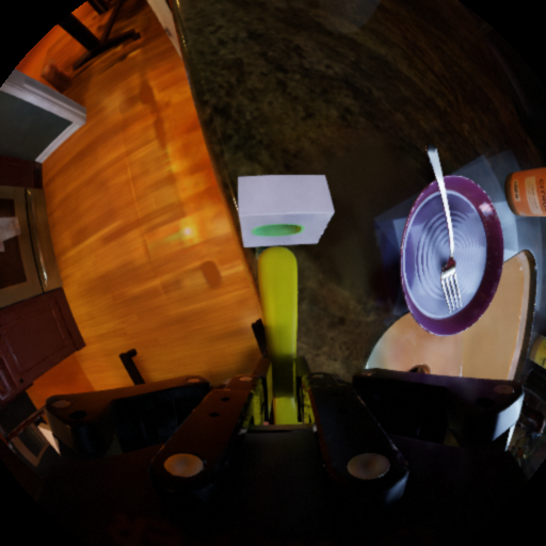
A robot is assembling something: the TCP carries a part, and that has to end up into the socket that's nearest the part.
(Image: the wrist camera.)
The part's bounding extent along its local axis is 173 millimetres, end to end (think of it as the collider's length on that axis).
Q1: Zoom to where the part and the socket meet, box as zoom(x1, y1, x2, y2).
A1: zoom(210, 210, 420, 420)
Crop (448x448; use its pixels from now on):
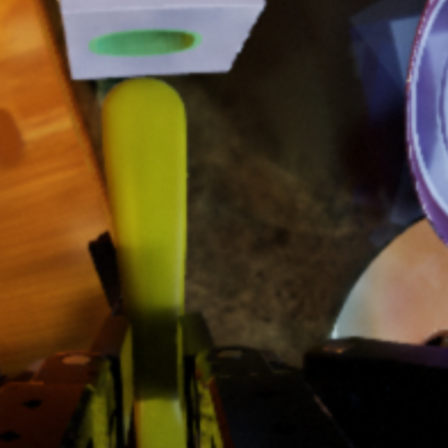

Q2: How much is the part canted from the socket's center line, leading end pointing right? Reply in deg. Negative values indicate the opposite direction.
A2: 3

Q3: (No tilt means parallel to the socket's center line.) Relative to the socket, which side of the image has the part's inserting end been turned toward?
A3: Right

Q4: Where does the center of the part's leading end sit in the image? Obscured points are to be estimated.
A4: (141, 78)

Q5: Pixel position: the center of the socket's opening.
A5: (145, 43)

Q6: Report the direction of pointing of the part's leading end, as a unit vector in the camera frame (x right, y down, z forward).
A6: [-0.04, -0.96, 0.29]

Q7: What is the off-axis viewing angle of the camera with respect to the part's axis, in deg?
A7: 67 degrees

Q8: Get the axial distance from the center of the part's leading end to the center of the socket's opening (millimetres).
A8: 11 mm

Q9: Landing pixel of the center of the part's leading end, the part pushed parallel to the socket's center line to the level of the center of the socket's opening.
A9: (137, 44)

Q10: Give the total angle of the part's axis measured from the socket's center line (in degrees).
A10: 3 degrees
